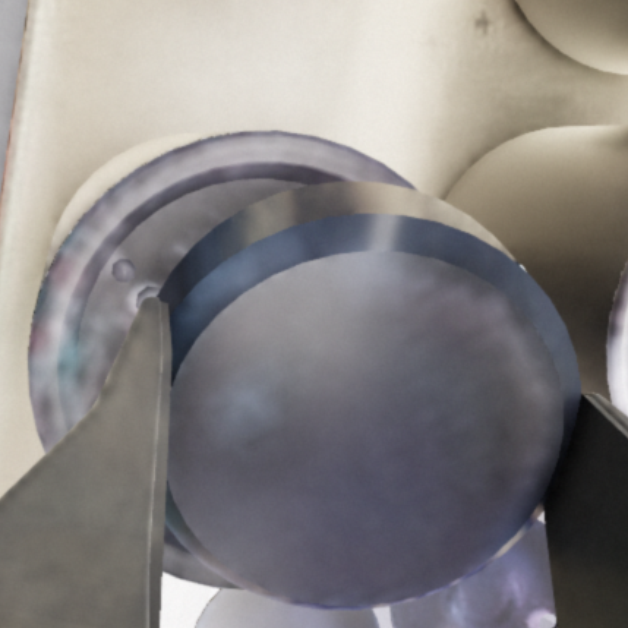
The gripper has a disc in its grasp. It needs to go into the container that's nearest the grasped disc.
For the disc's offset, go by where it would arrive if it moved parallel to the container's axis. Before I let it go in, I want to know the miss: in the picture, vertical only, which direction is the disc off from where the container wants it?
Up
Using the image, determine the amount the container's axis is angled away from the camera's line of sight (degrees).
16°
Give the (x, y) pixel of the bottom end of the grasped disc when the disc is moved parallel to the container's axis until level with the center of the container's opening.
[322, 360]
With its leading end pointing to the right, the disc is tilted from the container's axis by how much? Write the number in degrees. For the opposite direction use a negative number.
4
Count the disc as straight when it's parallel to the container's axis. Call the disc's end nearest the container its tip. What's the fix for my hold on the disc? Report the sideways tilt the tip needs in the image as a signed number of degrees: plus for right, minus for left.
-4°
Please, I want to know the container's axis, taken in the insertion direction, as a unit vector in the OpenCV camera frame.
[-0.10, -0.11, 0.99]
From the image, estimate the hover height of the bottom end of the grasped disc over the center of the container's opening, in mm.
11 mm
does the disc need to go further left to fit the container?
yes
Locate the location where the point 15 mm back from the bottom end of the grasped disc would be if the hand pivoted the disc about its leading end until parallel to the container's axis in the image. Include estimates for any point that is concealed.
[369, 403]
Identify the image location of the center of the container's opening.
[265, 367]
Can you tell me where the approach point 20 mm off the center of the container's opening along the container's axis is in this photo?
[291, 399]
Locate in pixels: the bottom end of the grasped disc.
[340, 377]
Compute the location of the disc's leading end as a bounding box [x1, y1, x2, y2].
[137, 181, 542, 548]
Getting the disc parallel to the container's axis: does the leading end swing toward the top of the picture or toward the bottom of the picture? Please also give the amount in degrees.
down, 14°
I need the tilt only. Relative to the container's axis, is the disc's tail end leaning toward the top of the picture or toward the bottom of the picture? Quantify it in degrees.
down, 14°
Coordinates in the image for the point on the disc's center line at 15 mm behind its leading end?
[359, 428]
